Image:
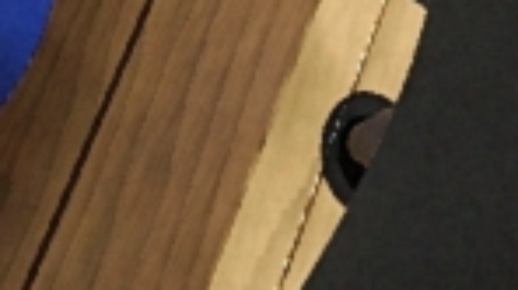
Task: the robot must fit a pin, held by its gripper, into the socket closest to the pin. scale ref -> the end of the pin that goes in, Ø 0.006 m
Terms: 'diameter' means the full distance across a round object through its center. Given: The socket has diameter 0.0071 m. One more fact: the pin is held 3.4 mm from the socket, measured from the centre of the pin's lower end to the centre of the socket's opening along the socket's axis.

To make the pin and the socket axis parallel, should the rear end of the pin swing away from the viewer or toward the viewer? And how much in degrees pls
toward, 2 degrees

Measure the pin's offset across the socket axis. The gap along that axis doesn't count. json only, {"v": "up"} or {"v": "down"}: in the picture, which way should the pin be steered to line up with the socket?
{"v": "down"}

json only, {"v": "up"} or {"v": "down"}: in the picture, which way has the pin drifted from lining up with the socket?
{"v": "up"}

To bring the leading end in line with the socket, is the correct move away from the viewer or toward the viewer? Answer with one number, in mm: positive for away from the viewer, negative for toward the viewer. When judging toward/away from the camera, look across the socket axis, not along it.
4

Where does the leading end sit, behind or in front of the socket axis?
in front

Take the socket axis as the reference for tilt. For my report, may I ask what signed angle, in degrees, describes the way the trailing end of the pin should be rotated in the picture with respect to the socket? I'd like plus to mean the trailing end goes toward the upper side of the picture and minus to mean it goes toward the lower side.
+9°
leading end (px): (359, 142)
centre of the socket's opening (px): (370, 155)
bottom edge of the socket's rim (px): (378, 198)
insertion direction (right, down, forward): [-0.70, 0.16, 0.70]
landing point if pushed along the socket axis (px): (332, 147)
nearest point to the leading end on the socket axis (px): (397, 150)
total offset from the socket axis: 4 mm
